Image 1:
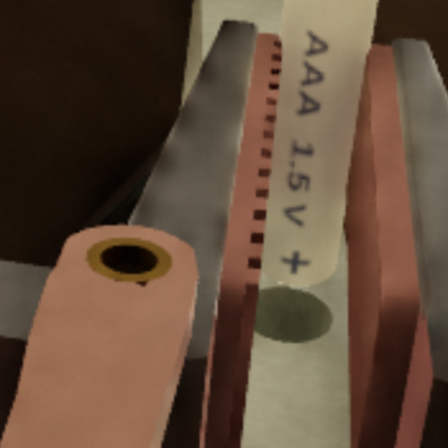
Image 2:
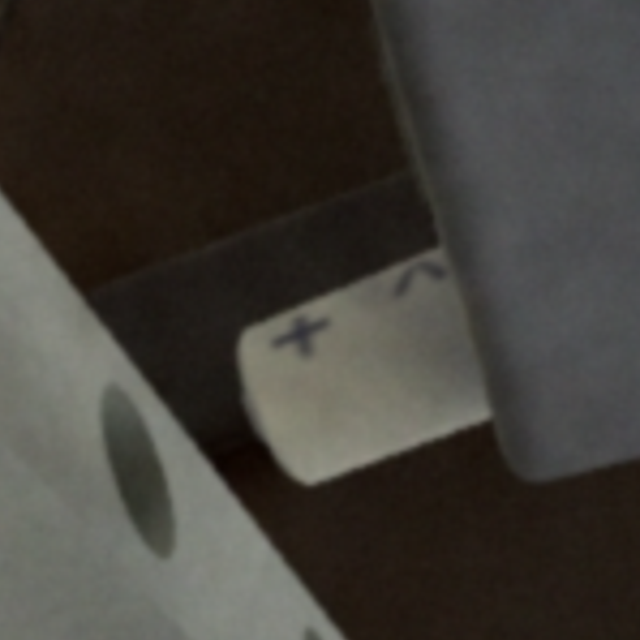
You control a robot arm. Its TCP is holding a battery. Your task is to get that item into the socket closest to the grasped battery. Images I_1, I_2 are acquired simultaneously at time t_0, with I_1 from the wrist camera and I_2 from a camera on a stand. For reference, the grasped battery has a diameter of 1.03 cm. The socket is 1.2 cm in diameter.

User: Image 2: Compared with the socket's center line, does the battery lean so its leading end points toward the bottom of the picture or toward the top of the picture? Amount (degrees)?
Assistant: 4° down
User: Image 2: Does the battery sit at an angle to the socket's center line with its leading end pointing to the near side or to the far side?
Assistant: far side
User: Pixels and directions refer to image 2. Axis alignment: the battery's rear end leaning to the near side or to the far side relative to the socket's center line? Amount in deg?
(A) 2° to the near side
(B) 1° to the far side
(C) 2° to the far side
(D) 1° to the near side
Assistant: A
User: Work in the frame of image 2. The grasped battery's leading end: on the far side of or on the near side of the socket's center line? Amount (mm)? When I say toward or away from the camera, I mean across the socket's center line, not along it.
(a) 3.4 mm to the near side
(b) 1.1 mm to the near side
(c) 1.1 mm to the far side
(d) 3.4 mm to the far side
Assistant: b
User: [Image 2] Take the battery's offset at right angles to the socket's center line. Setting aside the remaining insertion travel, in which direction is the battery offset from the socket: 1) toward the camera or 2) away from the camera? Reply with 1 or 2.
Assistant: 1
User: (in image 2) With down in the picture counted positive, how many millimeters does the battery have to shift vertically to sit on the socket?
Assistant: 1.1 mm
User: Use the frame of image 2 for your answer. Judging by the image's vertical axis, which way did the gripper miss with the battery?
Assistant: Up
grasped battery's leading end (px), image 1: [294, 269]
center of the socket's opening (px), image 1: [286, 314]
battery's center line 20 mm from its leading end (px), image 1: [311, 140]
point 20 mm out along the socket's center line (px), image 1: [307, 186]
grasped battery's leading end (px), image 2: [255, 416]
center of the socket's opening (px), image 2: [139, 471]
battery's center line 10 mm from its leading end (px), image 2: [411, 354]
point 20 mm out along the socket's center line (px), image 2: [449, 372]
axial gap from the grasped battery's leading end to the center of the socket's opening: 8.4 mm
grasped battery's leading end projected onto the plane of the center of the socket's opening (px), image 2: [129, 456]
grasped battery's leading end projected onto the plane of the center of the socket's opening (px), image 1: [285, 321]
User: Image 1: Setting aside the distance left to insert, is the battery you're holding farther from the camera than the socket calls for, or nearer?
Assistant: Nearer
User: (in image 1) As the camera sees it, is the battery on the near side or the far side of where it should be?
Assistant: the near side
